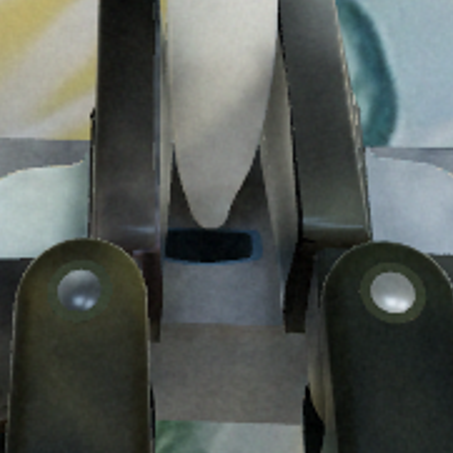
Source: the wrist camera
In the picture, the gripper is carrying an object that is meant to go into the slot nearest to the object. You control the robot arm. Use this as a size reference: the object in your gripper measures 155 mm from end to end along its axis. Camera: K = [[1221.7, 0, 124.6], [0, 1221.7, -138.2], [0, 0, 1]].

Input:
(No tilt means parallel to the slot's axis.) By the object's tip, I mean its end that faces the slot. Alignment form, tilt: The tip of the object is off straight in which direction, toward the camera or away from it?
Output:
The tip is off straight by 5° toward the camera.
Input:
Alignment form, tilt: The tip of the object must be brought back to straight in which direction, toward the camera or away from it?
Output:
The tip must be brought back 5° away from the camera.
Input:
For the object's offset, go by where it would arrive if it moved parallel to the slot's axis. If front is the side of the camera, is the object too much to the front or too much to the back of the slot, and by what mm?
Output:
Too much to the back, 2.5 mm.
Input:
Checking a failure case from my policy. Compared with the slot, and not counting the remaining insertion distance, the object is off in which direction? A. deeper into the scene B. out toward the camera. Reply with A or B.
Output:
A
